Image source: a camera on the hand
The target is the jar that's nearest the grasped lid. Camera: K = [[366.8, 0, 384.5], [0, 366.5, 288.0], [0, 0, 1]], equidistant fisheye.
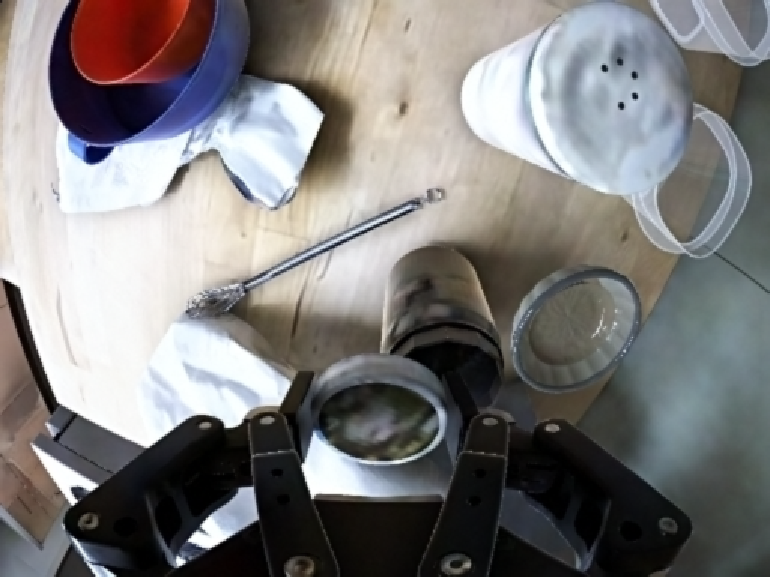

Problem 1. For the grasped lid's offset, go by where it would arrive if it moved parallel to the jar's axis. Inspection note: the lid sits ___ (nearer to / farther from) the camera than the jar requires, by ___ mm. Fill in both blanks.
Farther from, 5.3 mm

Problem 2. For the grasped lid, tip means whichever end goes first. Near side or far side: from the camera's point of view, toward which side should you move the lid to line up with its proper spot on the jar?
Near side

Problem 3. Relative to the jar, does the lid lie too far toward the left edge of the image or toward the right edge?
It lies too far toward the left edge.

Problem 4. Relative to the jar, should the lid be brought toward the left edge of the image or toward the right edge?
It should be brought toward the right edge.

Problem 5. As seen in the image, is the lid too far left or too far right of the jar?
Too far left
